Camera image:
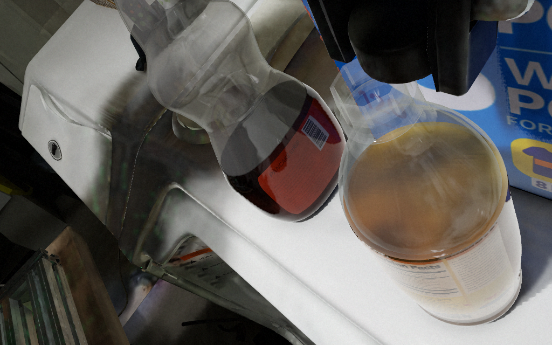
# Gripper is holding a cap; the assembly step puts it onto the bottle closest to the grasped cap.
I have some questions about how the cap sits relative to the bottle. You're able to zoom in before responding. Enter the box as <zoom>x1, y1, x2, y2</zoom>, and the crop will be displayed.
<zoom>272, 0, 552, 280</zoom>
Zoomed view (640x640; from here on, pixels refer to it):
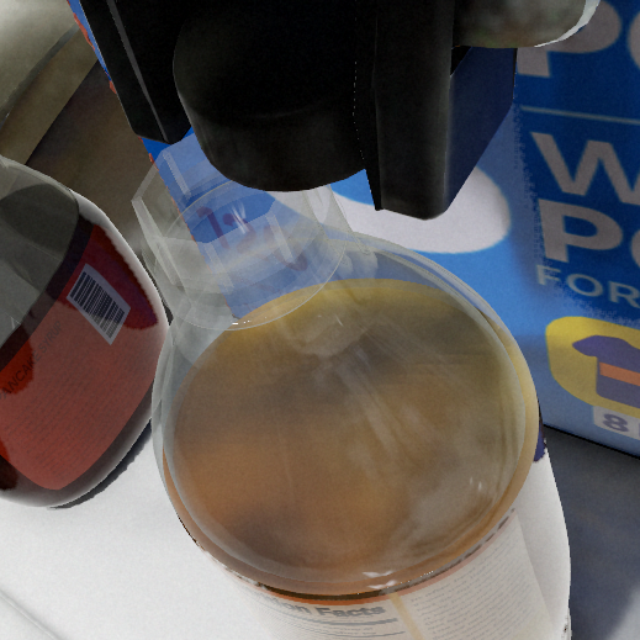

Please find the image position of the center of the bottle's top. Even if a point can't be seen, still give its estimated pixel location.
(213, 180)

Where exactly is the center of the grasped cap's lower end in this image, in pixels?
(309, 96)

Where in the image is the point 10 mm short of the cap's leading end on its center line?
(292, 42)

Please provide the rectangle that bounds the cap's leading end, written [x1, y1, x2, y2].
[197, 5, 434, 193]

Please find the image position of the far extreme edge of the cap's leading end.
(275, 22)

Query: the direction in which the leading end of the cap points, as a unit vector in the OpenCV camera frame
[0.46, 0.40, 0.79]

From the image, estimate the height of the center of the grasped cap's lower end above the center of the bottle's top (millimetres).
3.9

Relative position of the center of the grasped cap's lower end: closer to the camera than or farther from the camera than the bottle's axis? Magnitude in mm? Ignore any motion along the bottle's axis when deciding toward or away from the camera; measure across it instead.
2.8 mm farther

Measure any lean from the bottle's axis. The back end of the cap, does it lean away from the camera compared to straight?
No
